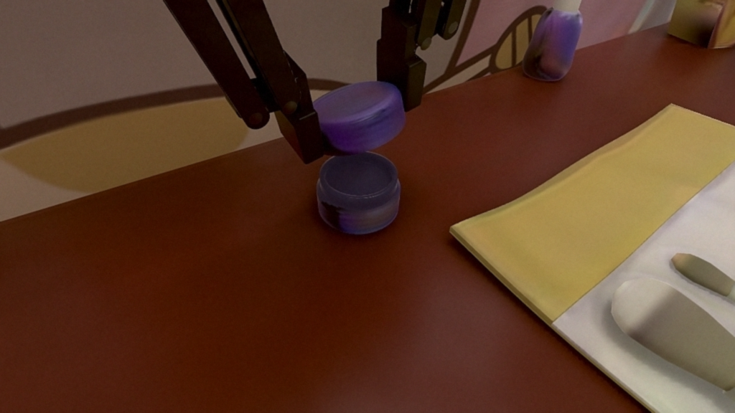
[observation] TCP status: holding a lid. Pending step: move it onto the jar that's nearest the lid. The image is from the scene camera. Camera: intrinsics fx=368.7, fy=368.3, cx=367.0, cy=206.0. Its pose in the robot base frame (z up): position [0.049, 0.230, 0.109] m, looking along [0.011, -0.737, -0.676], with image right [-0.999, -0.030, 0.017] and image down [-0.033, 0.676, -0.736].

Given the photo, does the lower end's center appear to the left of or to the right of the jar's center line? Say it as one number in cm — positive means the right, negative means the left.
0.0

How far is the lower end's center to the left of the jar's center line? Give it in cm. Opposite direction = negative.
0.0

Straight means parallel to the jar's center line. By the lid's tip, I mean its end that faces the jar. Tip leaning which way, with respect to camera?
Toward the camera.

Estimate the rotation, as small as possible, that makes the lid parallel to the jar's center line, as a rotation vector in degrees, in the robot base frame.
[-3, -15, 0]

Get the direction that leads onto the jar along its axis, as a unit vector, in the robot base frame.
[0.00, 0.00, -1.00]

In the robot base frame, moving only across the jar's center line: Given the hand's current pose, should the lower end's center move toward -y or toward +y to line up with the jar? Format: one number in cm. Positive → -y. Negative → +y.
0.0

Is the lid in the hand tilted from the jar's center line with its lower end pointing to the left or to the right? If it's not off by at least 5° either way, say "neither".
right

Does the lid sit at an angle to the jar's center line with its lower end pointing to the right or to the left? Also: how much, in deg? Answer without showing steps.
right, 15°

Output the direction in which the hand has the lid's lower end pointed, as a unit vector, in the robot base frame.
[-0.26, 0.05, -0.97]
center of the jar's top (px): [358, 172]
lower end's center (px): [357, 129]
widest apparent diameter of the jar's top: 79 px
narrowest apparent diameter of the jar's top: 48 px
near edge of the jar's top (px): [358, 198]
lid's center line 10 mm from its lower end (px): [350, 103]
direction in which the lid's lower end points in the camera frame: [0.24, 0.76, 0.61]
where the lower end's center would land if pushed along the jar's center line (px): [357, 172]
